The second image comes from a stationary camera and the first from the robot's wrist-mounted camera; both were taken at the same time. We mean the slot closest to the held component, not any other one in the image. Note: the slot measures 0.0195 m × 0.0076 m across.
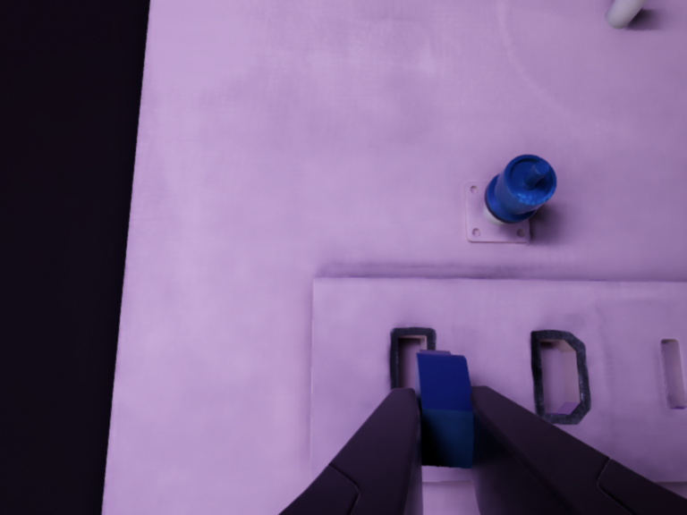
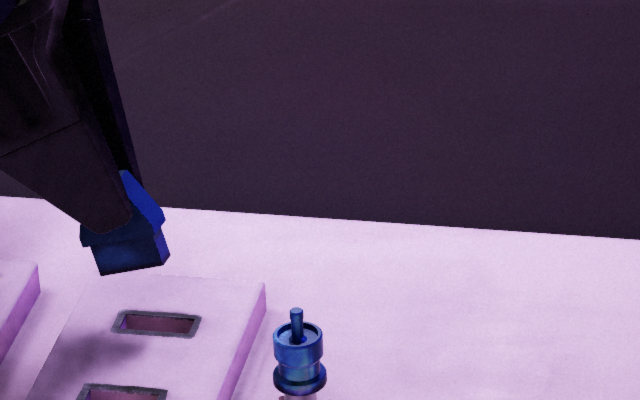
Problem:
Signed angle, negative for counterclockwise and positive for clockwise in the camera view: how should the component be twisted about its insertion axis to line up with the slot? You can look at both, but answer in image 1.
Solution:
-3°
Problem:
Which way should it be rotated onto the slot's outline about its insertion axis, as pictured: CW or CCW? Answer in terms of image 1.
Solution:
CCW
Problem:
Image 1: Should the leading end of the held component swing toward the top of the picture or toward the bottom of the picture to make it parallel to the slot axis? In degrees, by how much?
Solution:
Down, 16°
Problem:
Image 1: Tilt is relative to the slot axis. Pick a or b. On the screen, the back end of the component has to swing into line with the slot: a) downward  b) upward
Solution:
b
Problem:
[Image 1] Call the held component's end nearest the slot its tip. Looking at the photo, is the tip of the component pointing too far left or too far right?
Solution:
It's pointing too far right.
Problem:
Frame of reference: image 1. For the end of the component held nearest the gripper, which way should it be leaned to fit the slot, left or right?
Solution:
right
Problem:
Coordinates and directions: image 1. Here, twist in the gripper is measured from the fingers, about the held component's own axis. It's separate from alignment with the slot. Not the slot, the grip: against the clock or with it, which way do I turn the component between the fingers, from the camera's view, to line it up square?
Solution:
against
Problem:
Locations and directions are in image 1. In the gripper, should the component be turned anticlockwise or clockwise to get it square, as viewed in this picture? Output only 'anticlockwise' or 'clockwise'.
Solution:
anticlockwise
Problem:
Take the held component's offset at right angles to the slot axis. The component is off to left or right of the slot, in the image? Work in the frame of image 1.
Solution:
Right
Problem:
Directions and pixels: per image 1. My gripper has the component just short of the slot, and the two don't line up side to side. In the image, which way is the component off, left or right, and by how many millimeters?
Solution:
Right, 1 mm
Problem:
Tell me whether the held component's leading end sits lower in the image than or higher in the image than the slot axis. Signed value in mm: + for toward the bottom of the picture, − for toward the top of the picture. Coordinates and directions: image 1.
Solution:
4
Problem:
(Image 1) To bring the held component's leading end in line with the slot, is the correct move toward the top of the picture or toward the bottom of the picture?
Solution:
Up
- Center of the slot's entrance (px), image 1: [413, 374]
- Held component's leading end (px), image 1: [432, 393]
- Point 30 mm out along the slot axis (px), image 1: [438, 371]
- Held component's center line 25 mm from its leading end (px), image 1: [446, 437]
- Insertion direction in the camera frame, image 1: [-0.04, 0.22, 0.97]
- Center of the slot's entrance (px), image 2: [157, 323]
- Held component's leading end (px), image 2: [135, 265]
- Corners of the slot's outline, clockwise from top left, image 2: [125, 313], [195, 318], [188, 334], [118, 328]
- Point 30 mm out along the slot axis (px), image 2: [148, 227]
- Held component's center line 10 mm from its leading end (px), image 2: [123, 232]
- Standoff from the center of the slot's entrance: 19 mm
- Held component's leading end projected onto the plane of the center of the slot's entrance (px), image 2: [141, 324]
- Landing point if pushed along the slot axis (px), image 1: [417, 392]
